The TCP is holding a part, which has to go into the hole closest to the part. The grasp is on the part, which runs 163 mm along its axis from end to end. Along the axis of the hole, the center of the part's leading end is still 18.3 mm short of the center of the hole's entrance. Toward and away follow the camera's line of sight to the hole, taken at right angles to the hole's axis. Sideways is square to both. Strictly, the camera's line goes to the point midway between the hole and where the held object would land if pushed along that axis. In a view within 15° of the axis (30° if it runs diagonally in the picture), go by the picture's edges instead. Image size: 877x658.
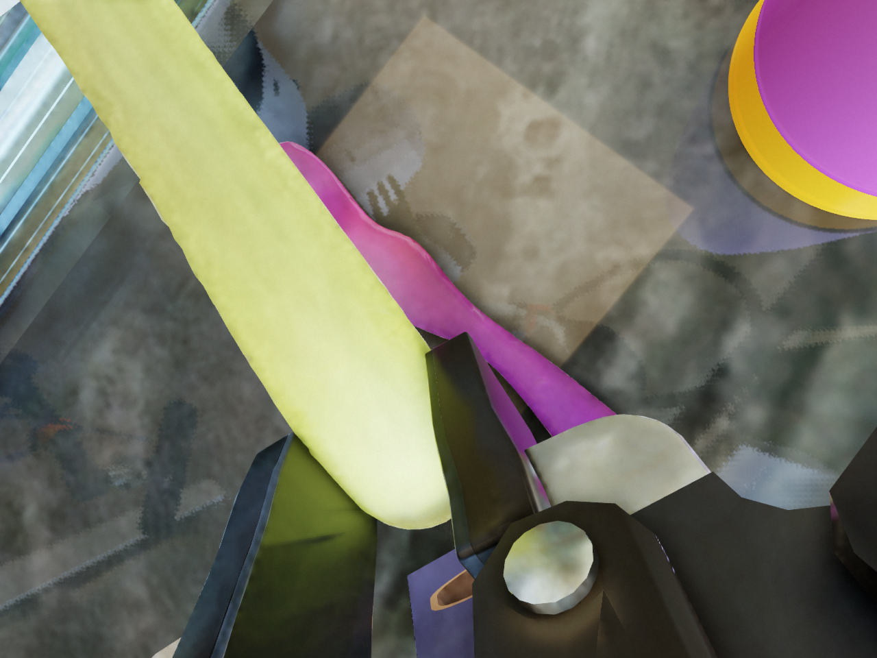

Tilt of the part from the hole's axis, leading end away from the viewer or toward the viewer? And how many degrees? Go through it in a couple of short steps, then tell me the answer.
Leading end at [452, 515]
50 mm back along its center line: [258, 248]
If it were straight, that would be at [258, 249]
The difference has a component of 0.7 px away from the viewer
At about 0.64 px/mm, that's 0.7 / 0.64 = 1.1 mm
Its back end leans asin(1.1 / 50) = 1° that way, so its leading end points toward the viewer
Answer: 1 deg toward
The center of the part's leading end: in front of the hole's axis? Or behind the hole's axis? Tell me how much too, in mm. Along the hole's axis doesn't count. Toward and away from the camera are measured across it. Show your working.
Leading end at [452, 515], hole at [494, 568]
Gap along the axis ≈ 18.3 mm
Pushed straight in, it lands at [501, 583]
Its miss has a component of 16.2 px toward the viewer
Scale that way ≈ 4.58 px/mm
Offset = 16.2 / 4.58 = 3.5 mm
Answer: 3.5 mm in front
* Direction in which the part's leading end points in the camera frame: [0.49, 0.79, 0.36]
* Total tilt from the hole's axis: 1 deg
